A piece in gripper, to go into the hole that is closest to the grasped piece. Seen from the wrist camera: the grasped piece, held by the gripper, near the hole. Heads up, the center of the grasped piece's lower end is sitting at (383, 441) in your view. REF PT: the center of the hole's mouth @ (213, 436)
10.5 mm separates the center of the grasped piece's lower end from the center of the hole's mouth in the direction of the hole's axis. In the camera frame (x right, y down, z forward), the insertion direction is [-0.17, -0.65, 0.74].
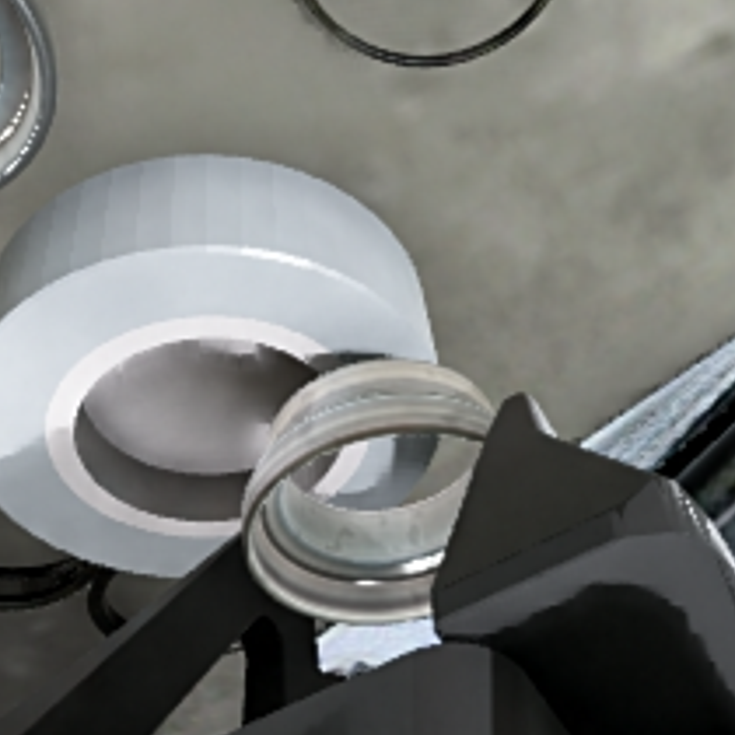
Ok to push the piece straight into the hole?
Not yet. Move the piece 25.2 mm left and 6.7 mm to the far side. Then push it straight in.
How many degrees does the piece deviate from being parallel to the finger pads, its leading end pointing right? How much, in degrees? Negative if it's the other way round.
0
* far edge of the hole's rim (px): (225, 521)
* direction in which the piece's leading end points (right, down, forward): [-0.17, -0.64, 0.75]
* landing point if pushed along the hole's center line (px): (375, 392)
